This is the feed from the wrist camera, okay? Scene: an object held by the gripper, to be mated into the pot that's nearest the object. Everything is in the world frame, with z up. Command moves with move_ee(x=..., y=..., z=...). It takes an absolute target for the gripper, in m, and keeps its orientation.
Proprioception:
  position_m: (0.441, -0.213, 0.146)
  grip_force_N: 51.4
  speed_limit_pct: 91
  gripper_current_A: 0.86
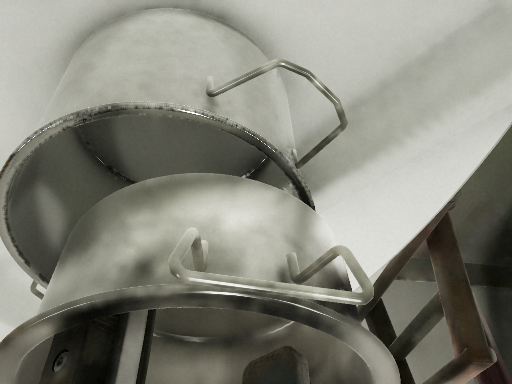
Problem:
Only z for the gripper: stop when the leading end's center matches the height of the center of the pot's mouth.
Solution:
move_ee(x=0.441, y=-0.213, z=0.143)
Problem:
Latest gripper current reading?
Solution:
0.86 A
